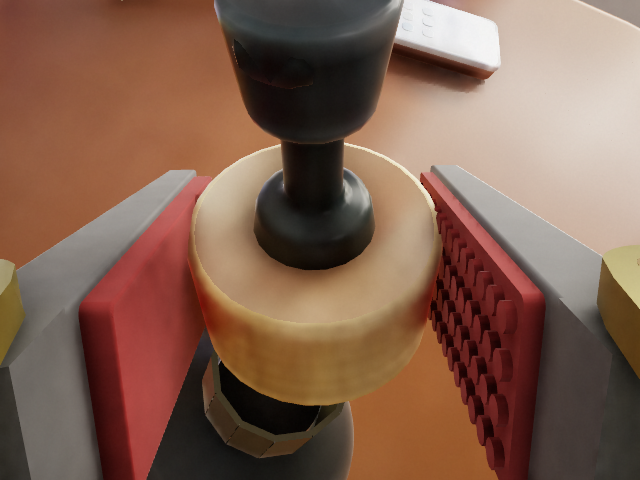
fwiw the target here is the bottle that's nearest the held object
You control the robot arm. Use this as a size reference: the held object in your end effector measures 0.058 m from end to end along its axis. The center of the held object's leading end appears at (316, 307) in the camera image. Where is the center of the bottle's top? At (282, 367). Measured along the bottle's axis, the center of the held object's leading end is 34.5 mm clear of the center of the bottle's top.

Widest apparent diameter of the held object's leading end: 217 px
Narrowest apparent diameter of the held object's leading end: 182 px
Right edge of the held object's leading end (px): (424, 302)
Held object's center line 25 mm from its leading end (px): (314, 208)
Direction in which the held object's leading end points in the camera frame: [0.01, 0.64, 0.77]
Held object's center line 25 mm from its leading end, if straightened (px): (364, 236)
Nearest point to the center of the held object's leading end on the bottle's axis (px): (326, 306)
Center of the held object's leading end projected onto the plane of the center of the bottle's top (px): (274, 368)

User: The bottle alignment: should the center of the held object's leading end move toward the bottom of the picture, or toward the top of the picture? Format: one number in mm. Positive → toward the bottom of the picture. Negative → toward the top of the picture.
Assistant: -0.2

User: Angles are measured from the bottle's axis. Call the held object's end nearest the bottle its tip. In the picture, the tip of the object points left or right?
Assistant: right

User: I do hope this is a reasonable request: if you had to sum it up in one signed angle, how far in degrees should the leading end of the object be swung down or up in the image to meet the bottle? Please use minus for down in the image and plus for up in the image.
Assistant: +10°

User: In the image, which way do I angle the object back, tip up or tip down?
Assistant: Tip up
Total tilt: 19 deg
